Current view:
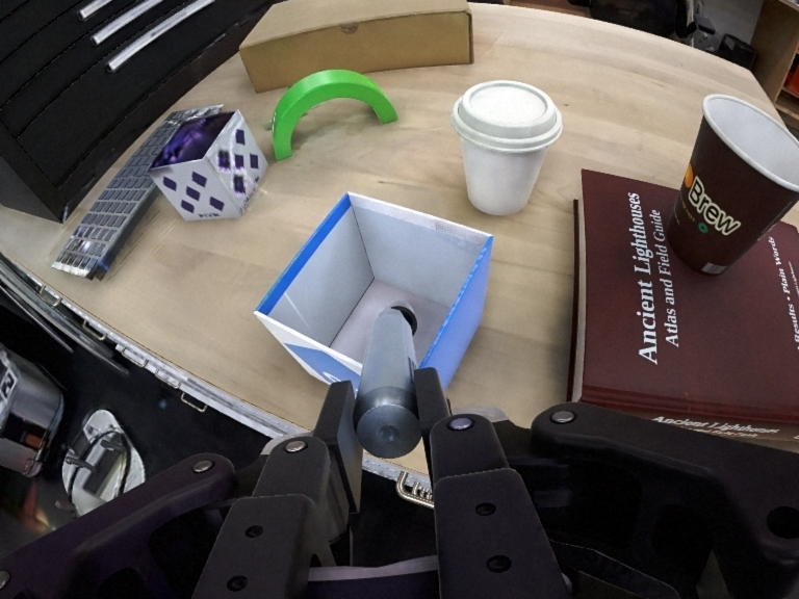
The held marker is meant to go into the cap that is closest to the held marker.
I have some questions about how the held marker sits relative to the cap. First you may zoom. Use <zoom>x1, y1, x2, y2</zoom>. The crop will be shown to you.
<zoom>320, 260, 430, 370</zoom>
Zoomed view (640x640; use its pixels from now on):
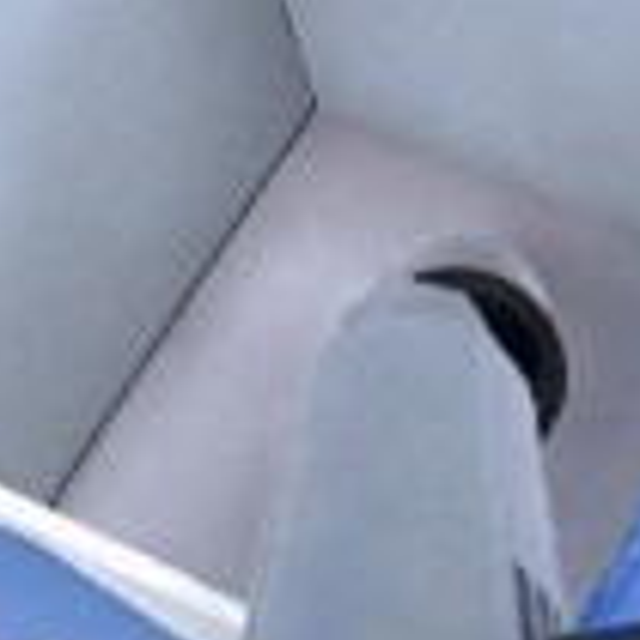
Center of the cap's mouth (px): [455, 378]
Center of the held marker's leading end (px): [414, 360]
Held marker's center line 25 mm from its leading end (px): [411, 436]
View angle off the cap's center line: 11°
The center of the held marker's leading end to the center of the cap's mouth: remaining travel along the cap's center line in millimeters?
Unclear when looking along the axis: about 3 to 26 mm. A look from the side would help.
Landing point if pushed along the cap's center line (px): [415, 346]
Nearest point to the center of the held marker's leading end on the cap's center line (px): [455, 393]
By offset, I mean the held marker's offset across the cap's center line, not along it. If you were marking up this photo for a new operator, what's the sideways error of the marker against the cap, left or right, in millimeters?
Left, 4 mm
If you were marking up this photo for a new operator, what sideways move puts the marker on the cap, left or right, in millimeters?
Right, 4 mm
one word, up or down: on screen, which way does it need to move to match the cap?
down
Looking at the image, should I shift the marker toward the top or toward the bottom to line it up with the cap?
Shift it toward the bottom of the image.
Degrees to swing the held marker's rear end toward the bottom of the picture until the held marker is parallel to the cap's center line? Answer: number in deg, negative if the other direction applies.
-5
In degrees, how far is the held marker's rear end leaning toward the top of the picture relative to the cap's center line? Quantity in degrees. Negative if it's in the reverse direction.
-5
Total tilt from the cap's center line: 5°
